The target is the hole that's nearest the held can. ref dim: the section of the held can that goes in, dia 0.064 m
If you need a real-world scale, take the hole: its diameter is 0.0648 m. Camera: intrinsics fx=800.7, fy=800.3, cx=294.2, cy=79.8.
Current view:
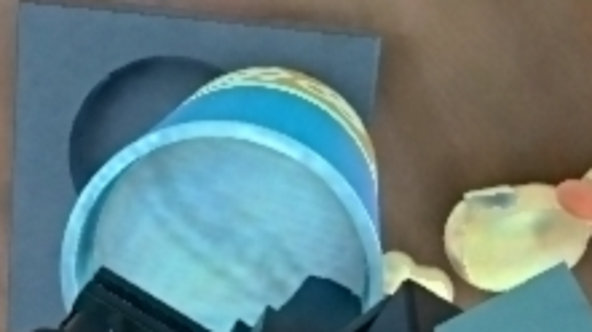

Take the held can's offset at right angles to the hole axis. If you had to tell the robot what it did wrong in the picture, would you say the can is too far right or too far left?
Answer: I'd say it's too far right.

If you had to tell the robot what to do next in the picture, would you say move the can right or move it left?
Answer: I'd say move it left.

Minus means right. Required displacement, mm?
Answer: 30.0 mm

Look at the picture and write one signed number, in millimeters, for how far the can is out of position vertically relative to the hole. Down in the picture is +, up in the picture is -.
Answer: +2.0 mm

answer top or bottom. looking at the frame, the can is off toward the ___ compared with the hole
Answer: bottom

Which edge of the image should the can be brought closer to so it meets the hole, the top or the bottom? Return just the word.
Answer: top
